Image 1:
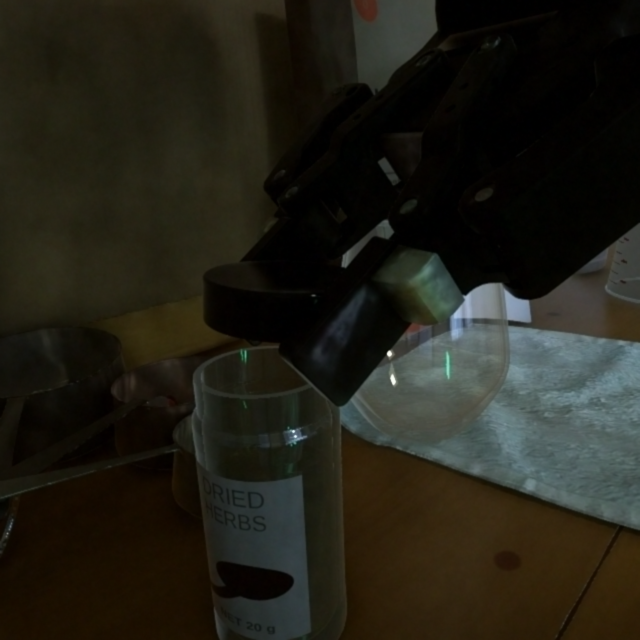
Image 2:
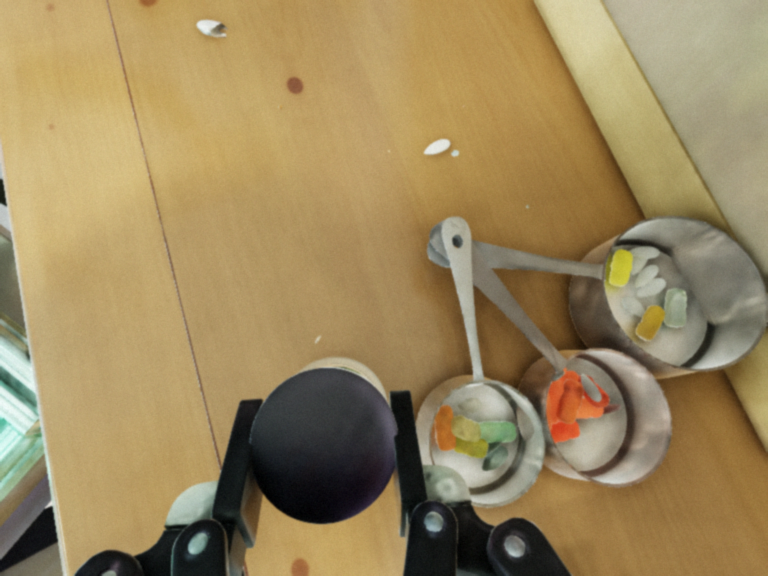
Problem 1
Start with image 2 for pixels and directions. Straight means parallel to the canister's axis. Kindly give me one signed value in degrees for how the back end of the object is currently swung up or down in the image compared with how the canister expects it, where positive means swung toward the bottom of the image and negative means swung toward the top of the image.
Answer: +4.2°

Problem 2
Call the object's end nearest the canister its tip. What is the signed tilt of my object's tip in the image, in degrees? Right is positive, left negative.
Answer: 1.9°

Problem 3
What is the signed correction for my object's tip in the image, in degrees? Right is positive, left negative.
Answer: -1.9°

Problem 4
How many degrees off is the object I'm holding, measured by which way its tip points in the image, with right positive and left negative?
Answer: 1.9°

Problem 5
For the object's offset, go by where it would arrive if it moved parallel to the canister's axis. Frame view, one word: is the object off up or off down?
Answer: down

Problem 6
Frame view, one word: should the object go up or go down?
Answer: up

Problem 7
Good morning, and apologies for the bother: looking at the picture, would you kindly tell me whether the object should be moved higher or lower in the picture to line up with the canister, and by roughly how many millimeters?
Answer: Higher, by 7.0 mm

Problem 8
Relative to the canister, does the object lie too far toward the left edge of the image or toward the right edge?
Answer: It lies too far toward the left edge.

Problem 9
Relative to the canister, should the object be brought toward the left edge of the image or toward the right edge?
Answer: It should be brought toward the right edge.

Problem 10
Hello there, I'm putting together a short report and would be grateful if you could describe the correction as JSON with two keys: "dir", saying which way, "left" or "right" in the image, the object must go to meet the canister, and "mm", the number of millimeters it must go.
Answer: {"dir": "right", "mm": 1.2}
